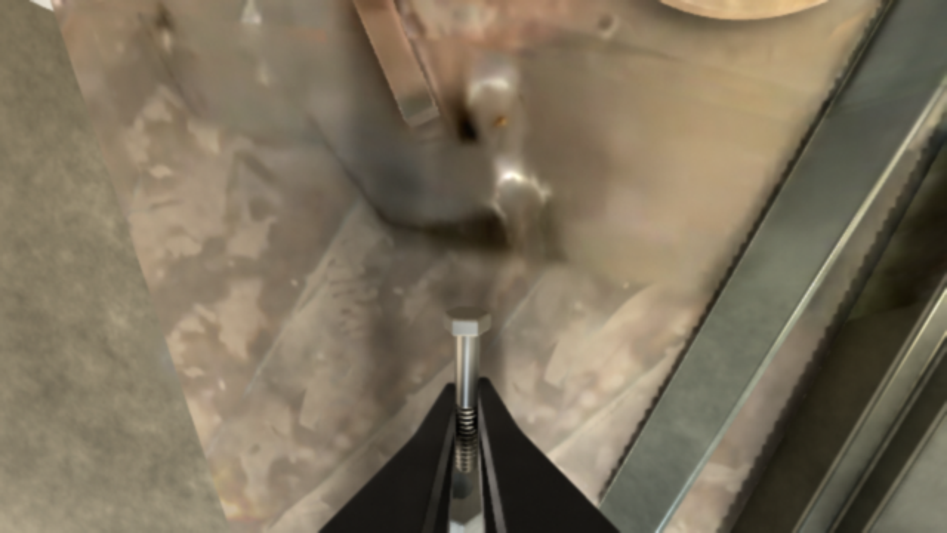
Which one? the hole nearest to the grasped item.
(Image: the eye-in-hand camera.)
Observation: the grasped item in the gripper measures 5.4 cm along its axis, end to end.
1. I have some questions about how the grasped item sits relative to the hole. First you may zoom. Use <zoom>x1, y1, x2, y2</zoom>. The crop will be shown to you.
<zoom>400, 373, 560, 533</zoom>
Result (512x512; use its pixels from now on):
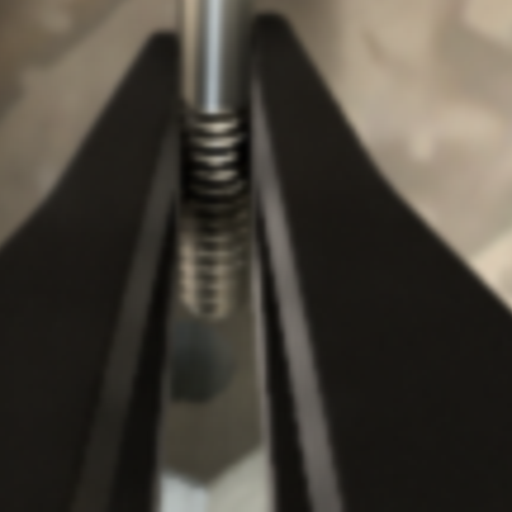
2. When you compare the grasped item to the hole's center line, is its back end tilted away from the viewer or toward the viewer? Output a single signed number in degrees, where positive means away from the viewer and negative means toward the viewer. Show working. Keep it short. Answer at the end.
If it were straight, the grasped item would be seen about 48° from end-on
It's seen about 48° from end-on
Its back end leans 48 - 48 = 0°
Answer: 0
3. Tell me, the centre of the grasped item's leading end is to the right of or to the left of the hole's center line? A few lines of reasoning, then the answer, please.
Leading end at (216, 293), hole at (186, 360)
Gap along the axis ≈ 8.3 mm
Pushed straight in, it lands at (209, 360)
Its miss has a component of 22.7 px to the right
Scale that way ≈ 9.31 px/mm
Offset = 22.7 / 9.31 = 2.4 mm
Answer: right
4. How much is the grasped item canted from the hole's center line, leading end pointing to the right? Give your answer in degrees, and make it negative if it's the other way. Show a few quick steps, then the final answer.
Leading end at (216, 293)
30 mm back along its center line: (216, 34)
If it were straight, that would be at (243, 34)
The difference has a component of 27.2 px to the left
At about 9.93 px/mm, that's 27.2 / 9.93 = 2.7 mm
Its back end leans asin(2.7 / 30) = 5° that way, so its leading end points to the right
Answer: 5
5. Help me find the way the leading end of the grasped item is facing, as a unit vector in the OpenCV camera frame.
[0.00, 0.98, 0.19]
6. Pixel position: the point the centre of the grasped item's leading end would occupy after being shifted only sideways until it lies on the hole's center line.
(193, 292)
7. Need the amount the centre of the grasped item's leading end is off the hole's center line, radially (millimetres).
2.5
